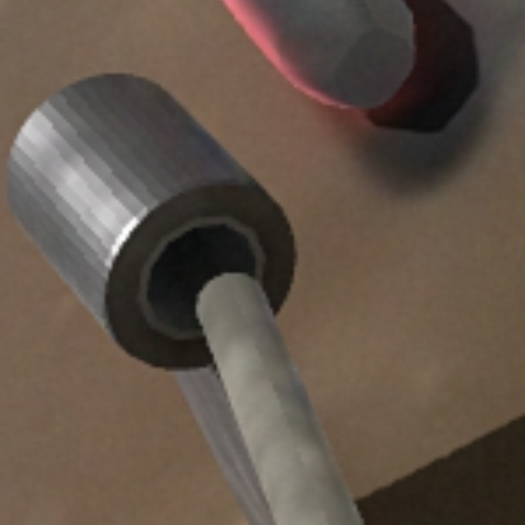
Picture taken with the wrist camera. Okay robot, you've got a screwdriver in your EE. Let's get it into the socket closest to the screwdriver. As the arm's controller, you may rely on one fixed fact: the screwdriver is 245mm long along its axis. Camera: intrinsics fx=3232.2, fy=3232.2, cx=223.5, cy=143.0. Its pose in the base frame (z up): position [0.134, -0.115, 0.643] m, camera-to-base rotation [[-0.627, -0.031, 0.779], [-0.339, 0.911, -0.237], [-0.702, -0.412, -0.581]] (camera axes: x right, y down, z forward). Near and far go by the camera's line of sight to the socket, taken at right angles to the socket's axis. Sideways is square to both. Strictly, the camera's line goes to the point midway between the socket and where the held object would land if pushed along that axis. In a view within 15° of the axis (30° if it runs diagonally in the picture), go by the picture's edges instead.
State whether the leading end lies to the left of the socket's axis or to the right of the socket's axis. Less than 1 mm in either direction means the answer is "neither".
neither

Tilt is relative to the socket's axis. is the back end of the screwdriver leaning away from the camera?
no

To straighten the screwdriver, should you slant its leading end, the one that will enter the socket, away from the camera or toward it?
toward

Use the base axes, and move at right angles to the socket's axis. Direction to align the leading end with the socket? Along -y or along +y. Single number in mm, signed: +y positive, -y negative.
0.3

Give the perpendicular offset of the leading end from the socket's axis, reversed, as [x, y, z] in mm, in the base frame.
[0.1, 0.3, 0.1]

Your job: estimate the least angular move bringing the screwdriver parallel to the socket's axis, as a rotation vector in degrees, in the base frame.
[-7, -15, 5]
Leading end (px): (231, 304)
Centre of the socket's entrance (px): (201, 278)
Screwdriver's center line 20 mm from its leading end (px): (279, 424)
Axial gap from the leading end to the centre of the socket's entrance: 4.7 mm
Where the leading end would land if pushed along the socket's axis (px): (204, 275)
